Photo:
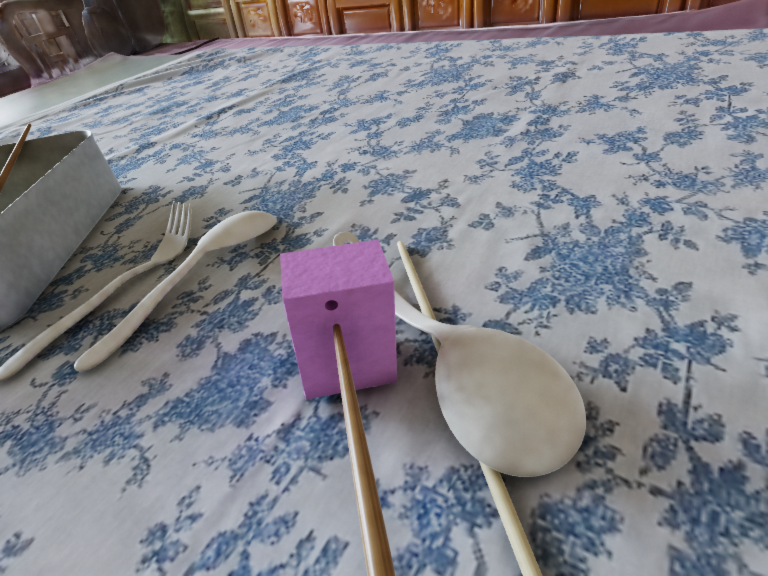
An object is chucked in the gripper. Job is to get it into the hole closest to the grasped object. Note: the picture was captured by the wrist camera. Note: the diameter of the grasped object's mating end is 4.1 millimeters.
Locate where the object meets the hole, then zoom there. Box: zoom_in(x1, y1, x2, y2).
zoom_in(290, 280, 390, 380)
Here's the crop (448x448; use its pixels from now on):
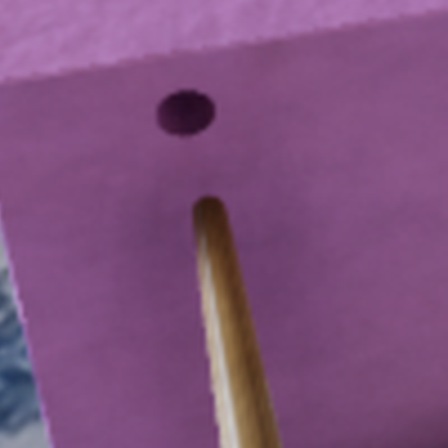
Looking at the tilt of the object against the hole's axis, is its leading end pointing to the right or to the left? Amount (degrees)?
0.2° right
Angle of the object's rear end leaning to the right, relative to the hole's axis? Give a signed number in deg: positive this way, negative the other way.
-0.2
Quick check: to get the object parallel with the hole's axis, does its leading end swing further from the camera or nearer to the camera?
nearer
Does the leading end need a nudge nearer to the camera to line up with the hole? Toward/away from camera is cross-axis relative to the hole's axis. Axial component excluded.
yes
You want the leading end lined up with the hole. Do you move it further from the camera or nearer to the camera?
nearer
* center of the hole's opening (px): (185, 113)
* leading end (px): (208, 205)
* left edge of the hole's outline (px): (155, 119)
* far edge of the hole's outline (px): (189, 136)
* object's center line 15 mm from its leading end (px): (227, 310)
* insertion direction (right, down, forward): [-0.21, -0.60, 0.77]
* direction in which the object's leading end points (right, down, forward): [-0.19, -0.50, 0.85]
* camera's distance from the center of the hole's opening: 17.6 cm
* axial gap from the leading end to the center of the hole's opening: 2.9 mm
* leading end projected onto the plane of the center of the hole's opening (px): (203, 184)
